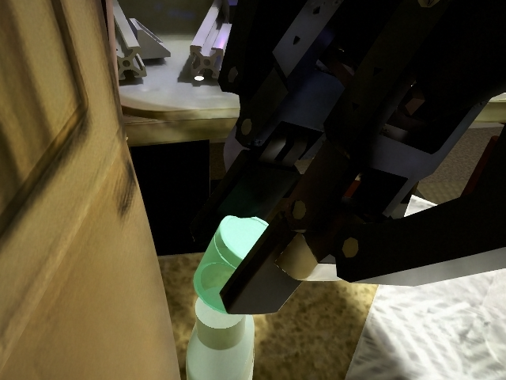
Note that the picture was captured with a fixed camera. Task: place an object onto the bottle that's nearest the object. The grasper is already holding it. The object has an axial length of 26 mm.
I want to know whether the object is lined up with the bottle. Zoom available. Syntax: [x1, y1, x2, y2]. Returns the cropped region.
[160, 230, 310, 380]
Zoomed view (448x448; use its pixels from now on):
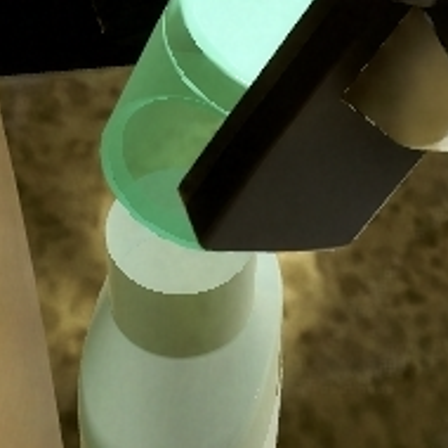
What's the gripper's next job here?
Tilt the object's top 21° left and 3° to the near side, pivoting on its lower end. Shift the object 1.0 mm left and 4.3 mm to the near side. Then guide it straight on.
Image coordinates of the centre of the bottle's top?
(181, 228)
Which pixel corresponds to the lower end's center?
(191, 172)
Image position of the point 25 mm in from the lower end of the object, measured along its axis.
(276, 24)
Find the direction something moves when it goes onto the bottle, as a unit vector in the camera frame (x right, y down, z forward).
[-0.04, 0.75, 0.66]
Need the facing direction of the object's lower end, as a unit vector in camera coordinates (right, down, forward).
[-0.39, 0.73, 0.56]
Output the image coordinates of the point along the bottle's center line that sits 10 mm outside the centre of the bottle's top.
(182, 174)
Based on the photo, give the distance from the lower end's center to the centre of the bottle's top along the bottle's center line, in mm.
4.8 mm
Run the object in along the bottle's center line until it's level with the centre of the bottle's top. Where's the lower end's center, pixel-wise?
(190, 198)
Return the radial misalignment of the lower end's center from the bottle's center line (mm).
4.4 mm
